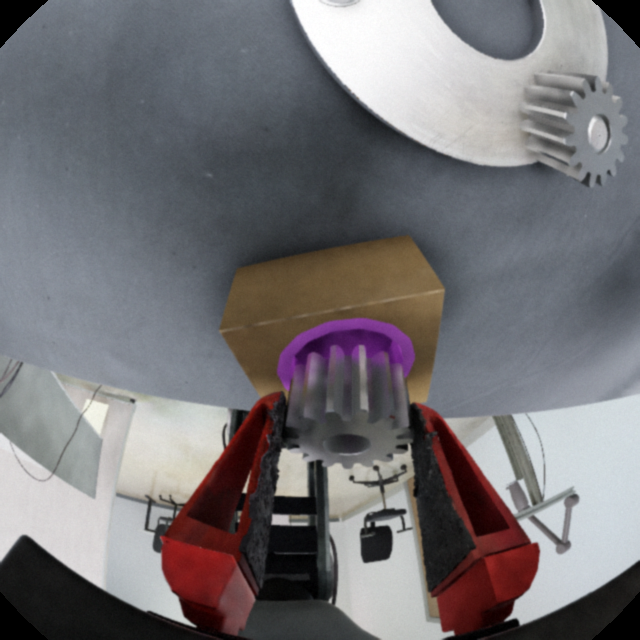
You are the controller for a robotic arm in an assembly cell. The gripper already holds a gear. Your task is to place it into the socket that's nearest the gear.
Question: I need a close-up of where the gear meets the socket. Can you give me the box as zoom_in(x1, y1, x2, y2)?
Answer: zoom_in(240, 270, 450, 480)
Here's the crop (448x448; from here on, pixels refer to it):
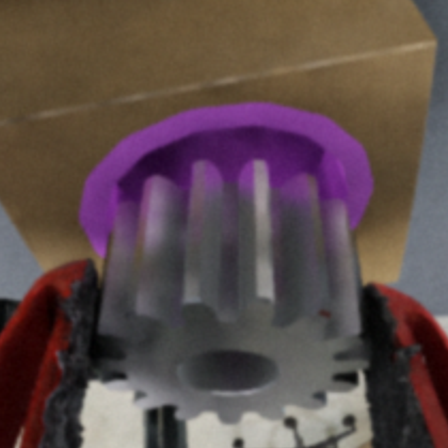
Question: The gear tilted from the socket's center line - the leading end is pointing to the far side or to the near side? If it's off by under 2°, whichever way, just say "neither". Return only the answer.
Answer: far side
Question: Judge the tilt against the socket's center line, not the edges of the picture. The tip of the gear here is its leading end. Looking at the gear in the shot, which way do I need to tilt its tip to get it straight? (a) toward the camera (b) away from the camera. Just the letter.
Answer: a
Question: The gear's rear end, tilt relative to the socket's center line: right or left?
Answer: left
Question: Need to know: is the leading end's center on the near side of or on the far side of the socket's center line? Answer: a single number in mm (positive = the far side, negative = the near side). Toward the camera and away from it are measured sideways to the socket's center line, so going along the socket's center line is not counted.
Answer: -0.6
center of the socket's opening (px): (228, 213)
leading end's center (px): (231, 244)
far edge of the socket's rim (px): (238, 275)
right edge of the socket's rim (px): (348, 192)
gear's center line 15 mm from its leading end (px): (230, 318)
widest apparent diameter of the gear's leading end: 244 px
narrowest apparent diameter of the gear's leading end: 151 px
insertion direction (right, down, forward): [-0.06, -0.67, 0.74]
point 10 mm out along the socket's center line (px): (236, 259)
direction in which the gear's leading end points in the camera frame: [0.08, -0.63, 0.77]
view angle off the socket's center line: 53.0°
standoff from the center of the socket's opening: 7.3 mm
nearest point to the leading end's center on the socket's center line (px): (234, 246)
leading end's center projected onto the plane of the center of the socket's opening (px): (226, 211)
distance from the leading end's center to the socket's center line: 0.7 mm
